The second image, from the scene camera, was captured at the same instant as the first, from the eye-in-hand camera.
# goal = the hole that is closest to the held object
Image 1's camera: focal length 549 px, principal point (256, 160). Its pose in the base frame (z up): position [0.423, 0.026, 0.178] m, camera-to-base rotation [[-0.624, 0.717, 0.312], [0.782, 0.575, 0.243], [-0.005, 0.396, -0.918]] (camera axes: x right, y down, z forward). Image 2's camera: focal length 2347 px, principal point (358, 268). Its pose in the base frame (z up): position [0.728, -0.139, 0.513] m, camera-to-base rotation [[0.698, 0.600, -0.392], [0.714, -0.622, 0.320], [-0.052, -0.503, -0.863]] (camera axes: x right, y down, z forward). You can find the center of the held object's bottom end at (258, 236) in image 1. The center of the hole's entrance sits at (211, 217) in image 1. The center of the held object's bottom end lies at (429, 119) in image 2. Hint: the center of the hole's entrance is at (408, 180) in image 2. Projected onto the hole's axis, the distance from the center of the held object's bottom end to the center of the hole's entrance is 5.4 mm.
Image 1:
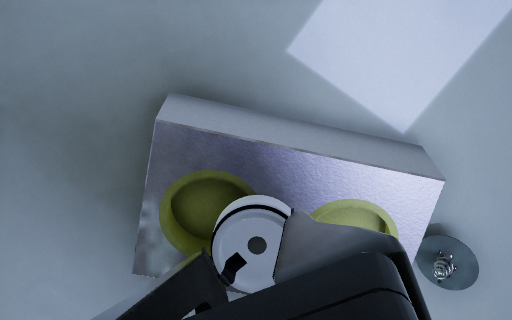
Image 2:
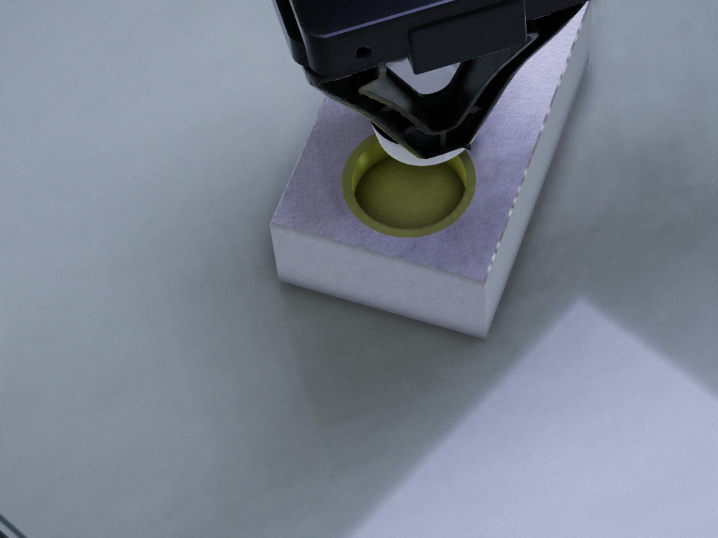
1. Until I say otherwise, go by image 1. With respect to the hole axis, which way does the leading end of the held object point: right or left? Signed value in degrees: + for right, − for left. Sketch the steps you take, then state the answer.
Leading end at (258, 236)
10 mm back along its center line: (256, 249)
If it were straight, that would be at (258, 255)
The difference has a component of 2.1 px left
At about 3.46 px/mm, that's 2.1 / 3.46 = 0.6 mm
Its back end leans asin(0.6 / 10) = 3° that way, so its leading end points right
=> 3
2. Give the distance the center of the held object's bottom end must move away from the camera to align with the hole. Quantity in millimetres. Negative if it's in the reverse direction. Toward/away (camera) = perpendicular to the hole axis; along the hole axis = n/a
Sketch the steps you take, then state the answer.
Image 1: leading end at (258, 236), hole at (211, 217)
Image 2: leading end at (429, 119), hole at (408, 180)
Let g be the gap along the axis, d the offset away from image 1's camera, and s the offset to the right in image 1
s ≈ 14.9 mm
In image 1 it looks 3.5 mm out along the axis: 0.5 g + 0.87 d - 0.08 s = 3.5
In image 2 it looks 14.6 mm out along the axis: 0.54 g - 0.21 d + 0.82 s = 14.6
Solving: g = 5.3 mm, d = 2.3 mm
=> -2.3
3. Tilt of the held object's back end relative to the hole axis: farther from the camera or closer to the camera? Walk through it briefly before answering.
Leading end at (258, 236)
10 mm back along its center line: (256, 249)
If it were straight, that would be at (258, 255)
The difference has a component of 5.2 px closer to the camera
At about 2.96 px/mm, that's 5.2 / 2.96 = 1.8 mm
Its back end leans asin(1.8 / 10) = 10° that way, so its leading end points farther from the camera
=> Closer
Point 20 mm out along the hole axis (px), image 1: (205, 253)
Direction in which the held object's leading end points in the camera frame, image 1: [0.05, -0.22, 0.97]
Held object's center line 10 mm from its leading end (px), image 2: (420, 97)
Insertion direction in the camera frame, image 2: [0.05, 0.50, 0.86]
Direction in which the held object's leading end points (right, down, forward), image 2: [0.23, 0.47, 0.85]
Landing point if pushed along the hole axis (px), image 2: (429, 131)
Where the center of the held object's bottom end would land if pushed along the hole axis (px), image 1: (258, 227)
